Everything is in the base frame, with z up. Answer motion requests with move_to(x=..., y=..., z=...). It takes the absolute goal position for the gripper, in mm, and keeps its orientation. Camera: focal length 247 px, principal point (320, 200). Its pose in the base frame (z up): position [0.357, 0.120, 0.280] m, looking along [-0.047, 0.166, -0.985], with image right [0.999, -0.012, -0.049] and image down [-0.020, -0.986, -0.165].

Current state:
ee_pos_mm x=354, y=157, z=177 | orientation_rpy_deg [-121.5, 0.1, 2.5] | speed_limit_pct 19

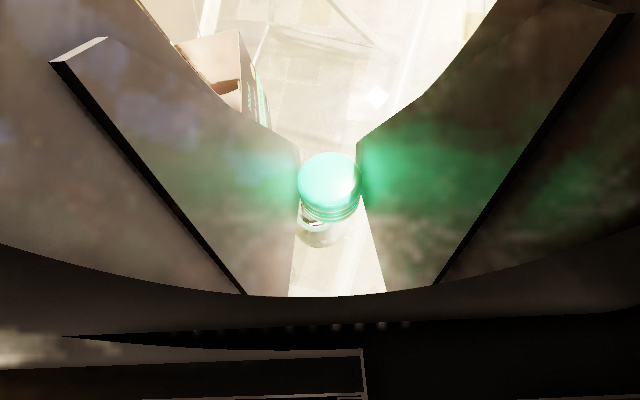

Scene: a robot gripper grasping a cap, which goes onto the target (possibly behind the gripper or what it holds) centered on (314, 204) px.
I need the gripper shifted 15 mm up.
move_to(x=354, y=157, z=192)
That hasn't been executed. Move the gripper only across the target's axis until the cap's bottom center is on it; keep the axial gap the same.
move_to(x=346, y=156, z=177)
